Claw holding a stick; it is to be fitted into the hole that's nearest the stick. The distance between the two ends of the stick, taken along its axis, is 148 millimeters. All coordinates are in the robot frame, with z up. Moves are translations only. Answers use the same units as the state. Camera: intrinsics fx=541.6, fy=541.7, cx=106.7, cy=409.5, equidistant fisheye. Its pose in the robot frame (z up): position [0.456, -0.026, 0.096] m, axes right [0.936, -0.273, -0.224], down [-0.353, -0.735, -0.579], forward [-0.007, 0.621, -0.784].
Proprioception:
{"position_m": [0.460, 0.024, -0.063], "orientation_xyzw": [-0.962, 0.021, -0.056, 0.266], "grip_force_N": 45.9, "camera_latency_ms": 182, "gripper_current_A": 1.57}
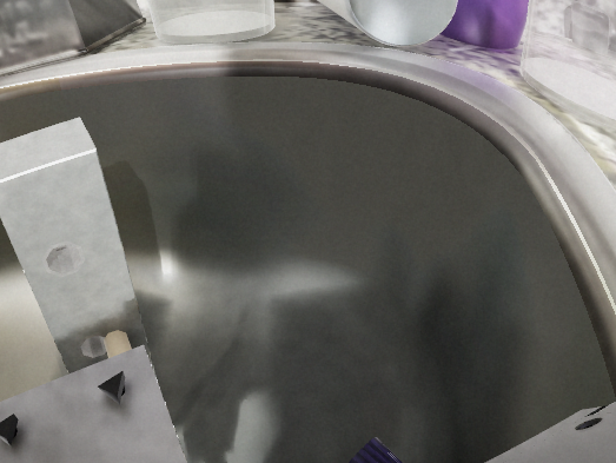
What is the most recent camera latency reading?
182 ms
